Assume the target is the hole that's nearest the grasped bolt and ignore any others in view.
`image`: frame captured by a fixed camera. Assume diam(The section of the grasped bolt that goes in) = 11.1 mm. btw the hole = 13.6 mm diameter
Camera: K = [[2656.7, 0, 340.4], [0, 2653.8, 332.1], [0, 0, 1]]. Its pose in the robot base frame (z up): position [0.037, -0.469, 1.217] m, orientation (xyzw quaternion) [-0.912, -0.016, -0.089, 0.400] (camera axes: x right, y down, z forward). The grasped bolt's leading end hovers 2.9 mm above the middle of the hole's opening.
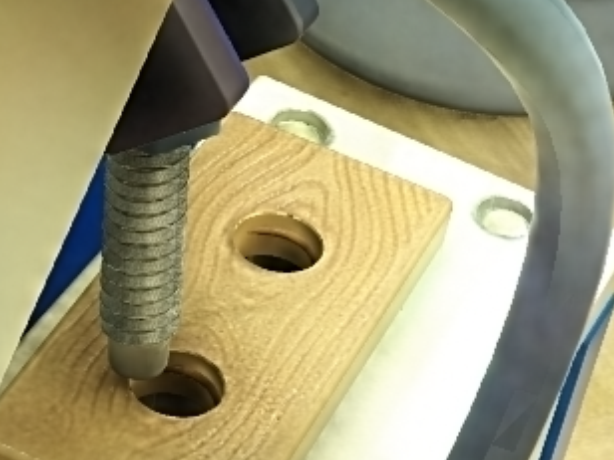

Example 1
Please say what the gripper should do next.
Tilt the grasped bolt's tail end 6° right and 5° closer to the camera, pivoting on its bottom. Shift the grasped bolt 5.9 mm right. Then push it straight in.
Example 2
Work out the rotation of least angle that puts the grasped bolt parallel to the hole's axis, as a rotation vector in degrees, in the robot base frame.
[5, 5, 0]
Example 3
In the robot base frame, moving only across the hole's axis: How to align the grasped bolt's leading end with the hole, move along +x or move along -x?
+x
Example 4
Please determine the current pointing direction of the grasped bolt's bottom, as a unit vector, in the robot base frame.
[0.09, -0.10, -0.99]
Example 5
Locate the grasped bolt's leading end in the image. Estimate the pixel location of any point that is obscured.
[137, 363]
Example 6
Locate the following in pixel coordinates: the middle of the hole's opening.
[177, 382]
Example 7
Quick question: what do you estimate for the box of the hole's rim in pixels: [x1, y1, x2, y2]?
[129, 349, 224, 416]
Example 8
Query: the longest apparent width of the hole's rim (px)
96 px
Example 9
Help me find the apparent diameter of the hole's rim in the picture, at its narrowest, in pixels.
65 px
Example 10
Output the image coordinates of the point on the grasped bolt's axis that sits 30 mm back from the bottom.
[145, 188]
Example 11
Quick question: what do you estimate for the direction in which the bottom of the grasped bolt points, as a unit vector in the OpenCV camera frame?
[-0.08, 0.79, 0.60]
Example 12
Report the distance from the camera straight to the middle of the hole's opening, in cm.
37.8 cm
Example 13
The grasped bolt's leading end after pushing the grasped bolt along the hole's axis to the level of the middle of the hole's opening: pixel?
[135, 378]
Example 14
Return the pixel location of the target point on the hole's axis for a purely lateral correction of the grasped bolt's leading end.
[179, 367]
